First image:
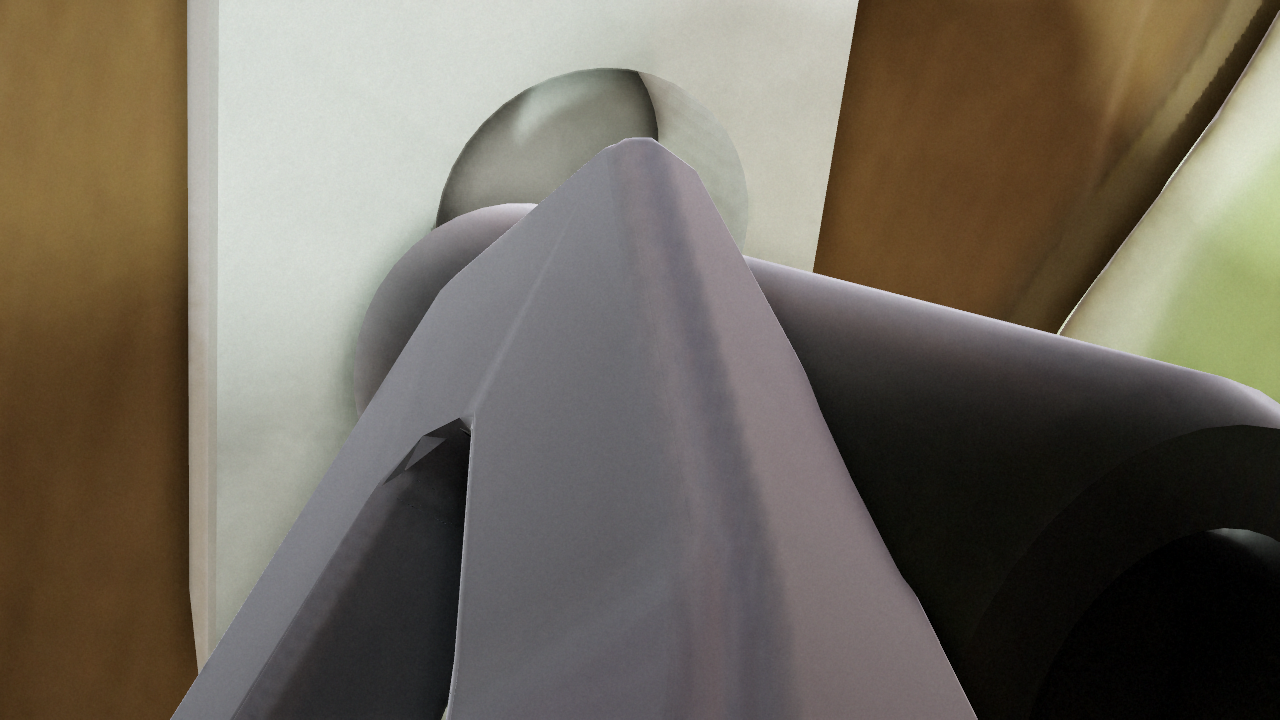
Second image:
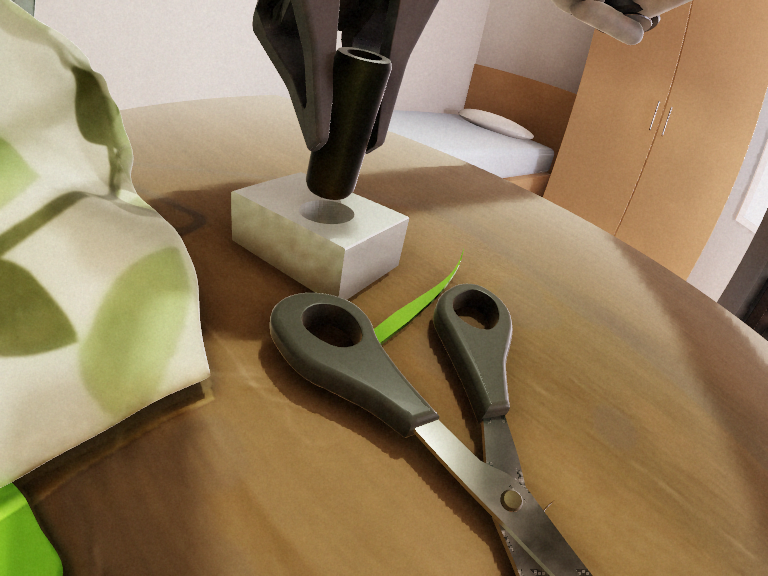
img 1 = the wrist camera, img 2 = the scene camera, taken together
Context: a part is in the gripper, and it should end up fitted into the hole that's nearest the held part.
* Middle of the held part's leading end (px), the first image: (503, 361)
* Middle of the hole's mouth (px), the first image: (597, 231)
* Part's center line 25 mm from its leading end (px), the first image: (694, 466)
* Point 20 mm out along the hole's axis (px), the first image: (709, 348)
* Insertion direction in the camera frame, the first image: [-0.33, -0.39, 0.86]
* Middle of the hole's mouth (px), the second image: (326, 211)
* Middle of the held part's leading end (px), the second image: (329, 186)
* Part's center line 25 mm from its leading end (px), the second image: (343, 130)
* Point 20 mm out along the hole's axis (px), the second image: (332, 161)
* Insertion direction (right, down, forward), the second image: [-0.18, 0.80, 0.57]
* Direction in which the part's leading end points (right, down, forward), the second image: [-0.28, 0.65, 0.70]
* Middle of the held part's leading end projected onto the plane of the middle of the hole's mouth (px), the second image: (327, 201)
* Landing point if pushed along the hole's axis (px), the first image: (478, 322)

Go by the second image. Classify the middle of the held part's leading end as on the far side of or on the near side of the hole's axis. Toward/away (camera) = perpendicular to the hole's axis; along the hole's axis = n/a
Far side

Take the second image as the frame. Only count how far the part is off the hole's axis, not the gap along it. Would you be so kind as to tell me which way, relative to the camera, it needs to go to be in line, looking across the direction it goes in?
Toward the camera

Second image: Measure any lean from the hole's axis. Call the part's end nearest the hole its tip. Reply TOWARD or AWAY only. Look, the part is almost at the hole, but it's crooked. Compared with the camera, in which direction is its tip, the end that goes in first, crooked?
AWAY

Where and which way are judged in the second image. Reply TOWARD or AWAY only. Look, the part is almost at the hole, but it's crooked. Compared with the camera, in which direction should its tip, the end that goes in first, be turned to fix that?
TOWARD

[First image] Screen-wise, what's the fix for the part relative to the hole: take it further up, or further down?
Take it further up on the screen.
